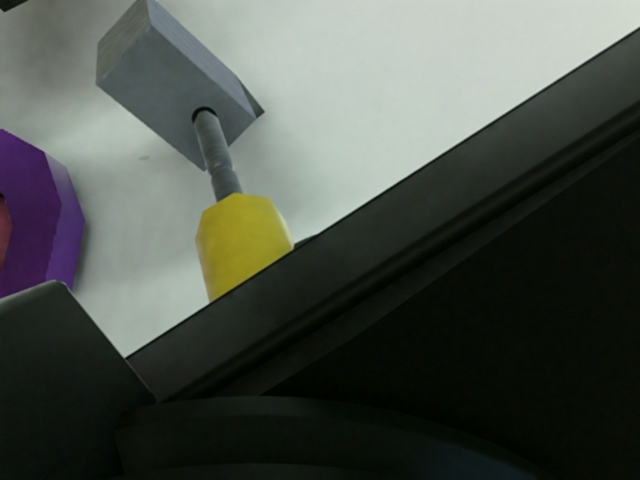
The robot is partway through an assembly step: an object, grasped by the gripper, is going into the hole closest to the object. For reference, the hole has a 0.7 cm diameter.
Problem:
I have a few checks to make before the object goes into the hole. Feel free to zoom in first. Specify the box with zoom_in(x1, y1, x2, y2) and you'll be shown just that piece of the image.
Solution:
zoom_in(90, 0, 300, 210)
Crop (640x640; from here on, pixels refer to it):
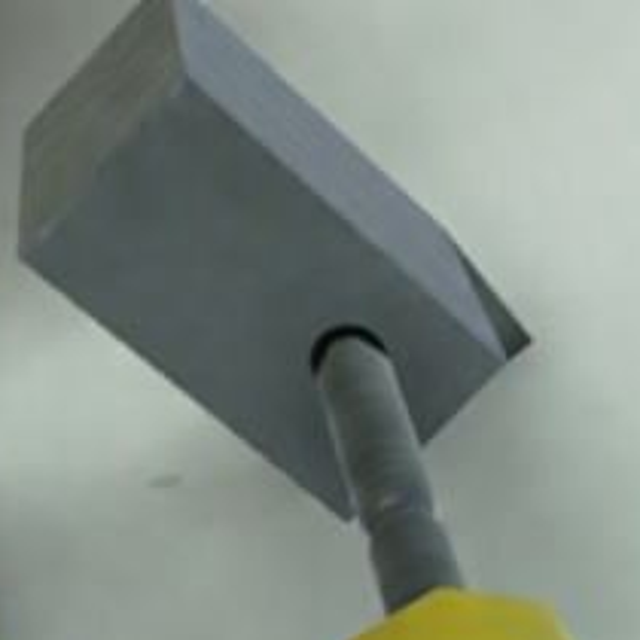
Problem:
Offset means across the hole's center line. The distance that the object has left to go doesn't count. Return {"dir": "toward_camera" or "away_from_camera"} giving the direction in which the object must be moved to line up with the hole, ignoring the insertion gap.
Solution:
{"dir": "away_from_camera"}
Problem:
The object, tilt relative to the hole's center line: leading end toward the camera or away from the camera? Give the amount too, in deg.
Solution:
Toward, 8 degrees
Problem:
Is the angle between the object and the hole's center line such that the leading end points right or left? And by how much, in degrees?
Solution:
0 degrees
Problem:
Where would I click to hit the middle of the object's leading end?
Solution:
[347, 354]
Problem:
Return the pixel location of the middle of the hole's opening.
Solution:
[348, 361]
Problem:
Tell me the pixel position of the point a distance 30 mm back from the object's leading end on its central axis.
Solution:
[411, 553]
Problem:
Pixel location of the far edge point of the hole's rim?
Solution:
[359, 396]
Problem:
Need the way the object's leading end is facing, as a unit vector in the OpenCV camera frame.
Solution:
[-0.27, -0.60, 0.75]
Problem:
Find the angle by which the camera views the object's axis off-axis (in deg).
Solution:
29 degrees
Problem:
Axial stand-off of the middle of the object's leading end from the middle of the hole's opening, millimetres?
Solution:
18 mm
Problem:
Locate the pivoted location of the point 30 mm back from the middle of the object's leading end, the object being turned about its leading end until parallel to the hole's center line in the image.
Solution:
[393, 503]
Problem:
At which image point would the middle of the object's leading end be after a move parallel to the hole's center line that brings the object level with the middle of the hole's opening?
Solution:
[325, 283]
